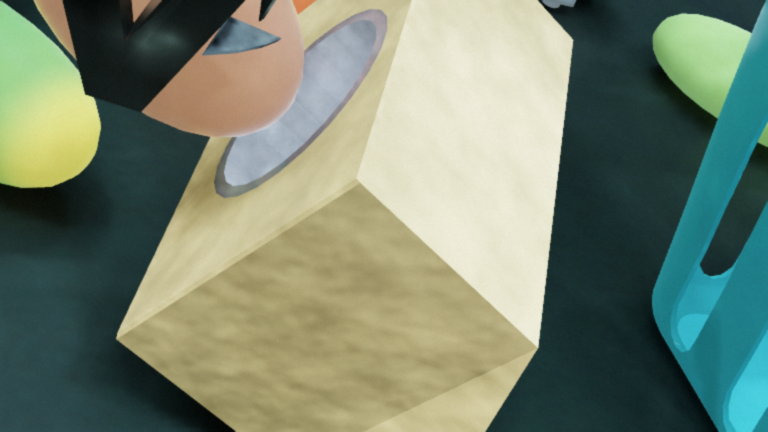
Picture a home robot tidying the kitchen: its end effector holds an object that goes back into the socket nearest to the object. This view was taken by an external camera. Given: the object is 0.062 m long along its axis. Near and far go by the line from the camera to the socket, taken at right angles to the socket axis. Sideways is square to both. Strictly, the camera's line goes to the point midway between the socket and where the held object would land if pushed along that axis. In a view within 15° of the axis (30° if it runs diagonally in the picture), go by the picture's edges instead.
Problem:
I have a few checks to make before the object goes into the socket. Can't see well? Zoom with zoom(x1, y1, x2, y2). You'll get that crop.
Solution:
zoom(90, 0, 430, 340)
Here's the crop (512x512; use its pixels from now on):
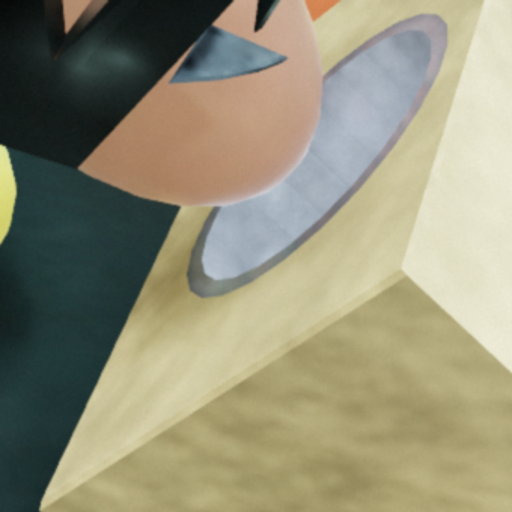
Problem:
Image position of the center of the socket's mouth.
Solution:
x=314, y=152
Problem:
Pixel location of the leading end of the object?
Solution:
x=286, y=172
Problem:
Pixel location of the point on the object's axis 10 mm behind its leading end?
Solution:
x=232, y=115
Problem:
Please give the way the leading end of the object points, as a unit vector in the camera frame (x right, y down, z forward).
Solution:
[0.63, 0.66, 0.40]
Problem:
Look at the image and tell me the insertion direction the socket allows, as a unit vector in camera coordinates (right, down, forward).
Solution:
[0.68, 0.63, 0.38]
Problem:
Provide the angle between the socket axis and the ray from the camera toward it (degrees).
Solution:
74
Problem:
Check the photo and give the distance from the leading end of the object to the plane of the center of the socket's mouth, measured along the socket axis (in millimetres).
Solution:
3
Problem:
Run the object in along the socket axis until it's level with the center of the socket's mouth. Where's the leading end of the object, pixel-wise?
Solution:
x=302, y=186
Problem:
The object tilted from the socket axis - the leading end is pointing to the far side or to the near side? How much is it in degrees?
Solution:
1° to the far side
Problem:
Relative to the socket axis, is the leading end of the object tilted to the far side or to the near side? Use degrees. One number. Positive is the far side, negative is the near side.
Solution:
+1
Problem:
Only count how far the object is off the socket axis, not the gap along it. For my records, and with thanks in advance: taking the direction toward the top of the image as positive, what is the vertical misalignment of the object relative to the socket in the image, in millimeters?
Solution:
-4 mm
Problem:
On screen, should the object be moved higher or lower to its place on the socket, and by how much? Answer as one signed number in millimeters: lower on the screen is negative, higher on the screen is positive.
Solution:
+4 mm
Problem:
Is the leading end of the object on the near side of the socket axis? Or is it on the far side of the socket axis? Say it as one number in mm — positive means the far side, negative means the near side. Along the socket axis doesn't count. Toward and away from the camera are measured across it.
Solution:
-7
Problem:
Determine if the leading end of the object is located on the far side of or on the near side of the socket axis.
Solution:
Near side
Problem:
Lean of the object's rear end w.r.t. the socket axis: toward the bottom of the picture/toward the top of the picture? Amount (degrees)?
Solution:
3° up
